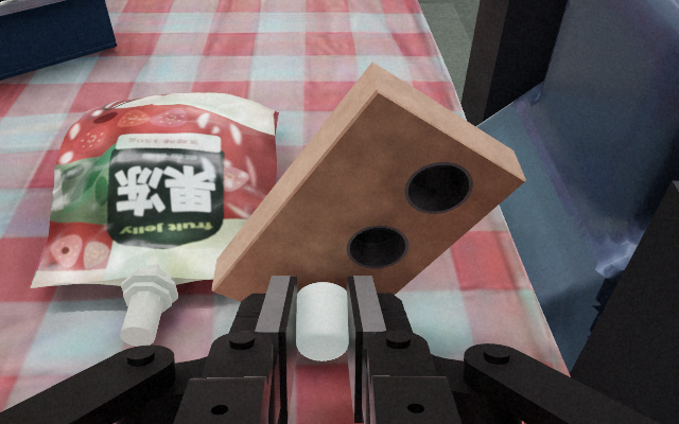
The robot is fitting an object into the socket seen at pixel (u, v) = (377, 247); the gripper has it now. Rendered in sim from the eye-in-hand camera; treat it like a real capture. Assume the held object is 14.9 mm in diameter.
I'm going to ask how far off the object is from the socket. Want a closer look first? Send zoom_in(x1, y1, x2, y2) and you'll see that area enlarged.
zoom_in(190, 160, 450, 420)
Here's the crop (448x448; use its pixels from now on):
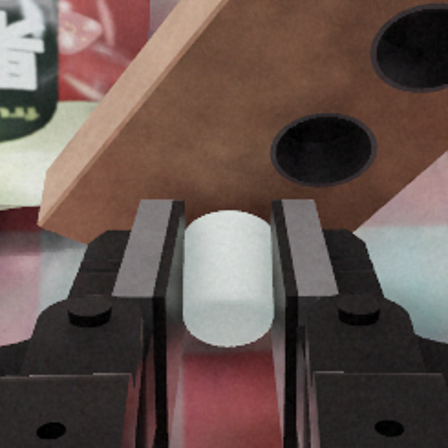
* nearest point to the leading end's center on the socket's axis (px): (330, 209)
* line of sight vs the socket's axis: 47°

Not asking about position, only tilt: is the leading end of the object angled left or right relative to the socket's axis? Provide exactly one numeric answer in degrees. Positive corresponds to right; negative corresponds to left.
1

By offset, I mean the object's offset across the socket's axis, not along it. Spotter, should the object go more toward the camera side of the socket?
Yes

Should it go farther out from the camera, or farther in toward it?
Farther in toward the camera, 6.0 mm.
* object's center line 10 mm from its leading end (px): (228, 291)
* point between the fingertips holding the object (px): (227, 275)
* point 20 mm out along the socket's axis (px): (334, 247)
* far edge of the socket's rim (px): (324, 183)

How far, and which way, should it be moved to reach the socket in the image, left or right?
16.3 mm right
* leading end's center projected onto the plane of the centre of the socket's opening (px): (228, 181)
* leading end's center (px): (229, 239)
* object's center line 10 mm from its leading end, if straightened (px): (230, 290)
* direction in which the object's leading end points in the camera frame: [-0.01, -0.68, 0.73]
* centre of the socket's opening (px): (323, 151)
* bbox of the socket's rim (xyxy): [275, 117, 371, 183]
